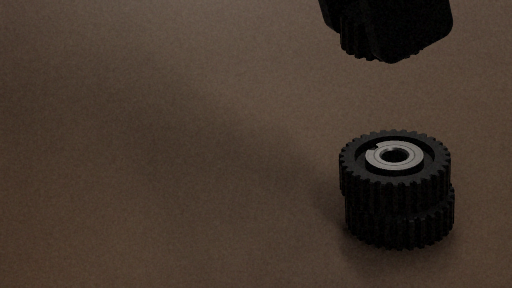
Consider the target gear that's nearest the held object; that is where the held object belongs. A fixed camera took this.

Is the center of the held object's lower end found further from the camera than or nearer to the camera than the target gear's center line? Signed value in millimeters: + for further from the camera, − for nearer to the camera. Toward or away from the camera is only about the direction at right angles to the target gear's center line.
-10.7
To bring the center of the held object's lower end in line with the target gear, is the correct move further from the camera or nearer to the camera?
Further
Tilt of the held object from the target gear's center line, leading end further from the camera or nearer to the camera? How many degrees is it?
0 deg
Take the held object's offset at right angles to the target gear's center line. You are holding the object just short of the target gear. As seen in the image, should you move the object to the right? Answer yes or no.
Yes
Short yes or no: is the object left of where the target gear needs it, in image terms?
Yes
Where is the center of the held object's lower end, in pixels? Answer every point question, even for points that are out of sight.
(383, 44)
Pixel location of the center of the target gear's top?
(394, 155)
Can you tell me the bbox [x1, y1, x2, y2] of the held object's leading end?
[340, 27, 425, 62]
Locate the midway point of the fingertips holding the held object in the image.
(385, 29)
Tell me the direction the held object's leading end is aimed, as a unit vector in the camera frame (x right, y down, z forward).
[0.07, 0.87, 0.50]
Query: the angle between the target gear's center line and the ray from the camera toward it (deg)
59 deg
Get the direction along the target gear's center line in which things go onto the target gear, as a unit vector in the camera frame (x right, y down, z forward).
[0.08, 0.87, 0.49]
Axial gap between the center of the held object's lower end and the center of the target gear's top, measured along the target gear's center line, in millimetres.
40.3 mm
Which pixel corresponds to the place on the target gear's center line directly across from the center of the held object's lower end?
(393, 27)
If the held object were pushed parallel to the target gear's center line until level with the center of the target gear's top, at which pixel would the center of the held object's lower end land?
(384, 174)
